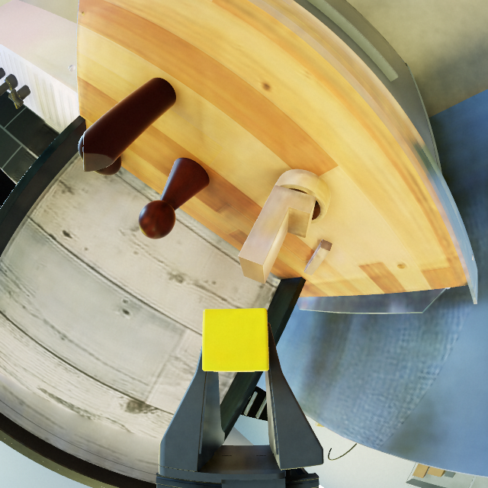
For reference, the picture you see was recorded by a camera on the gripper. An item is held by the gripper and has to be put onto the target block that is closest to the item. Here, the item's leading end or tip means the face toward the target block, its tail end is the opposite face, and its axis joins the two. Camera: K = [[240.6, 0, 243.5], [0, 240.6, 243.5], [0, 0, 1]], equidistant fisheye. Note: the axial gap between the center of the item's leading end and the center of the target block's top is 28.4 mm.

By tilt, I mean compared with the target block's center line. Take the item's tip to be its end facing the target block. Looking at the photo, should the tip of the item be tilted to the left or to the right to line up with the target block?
To the right.

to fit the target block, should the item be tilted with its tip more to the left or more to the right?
right

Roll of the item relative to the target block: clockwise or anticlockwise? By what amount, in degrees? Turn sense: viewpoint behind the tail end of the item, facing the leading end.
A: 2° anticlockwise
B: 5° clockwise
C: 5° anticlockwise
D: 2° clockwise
B

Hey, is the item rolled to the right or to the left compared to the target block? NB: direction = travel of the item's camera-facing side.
Right

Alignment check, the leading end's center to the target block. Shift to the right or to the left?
Left

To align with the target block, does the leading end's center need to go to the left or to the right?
Left

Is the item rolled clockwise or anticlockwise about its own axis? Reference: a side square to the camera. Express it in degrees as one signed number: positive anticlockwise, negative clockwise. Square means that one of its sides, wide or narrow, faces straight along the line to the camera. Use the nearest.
4
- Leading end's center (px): (238, 317)
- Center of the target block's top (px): (252, 271)
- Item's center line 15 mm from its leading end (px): (239, 344)
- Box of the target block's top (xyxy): [237, 256, 265, 284]
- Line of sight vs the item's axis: 82°
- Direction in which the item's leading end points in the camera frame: [-0.02, -0.90, 0.43]
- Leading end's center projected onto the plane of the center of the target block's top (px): (259, 274)
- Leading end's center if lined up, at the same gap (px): (231, 314)
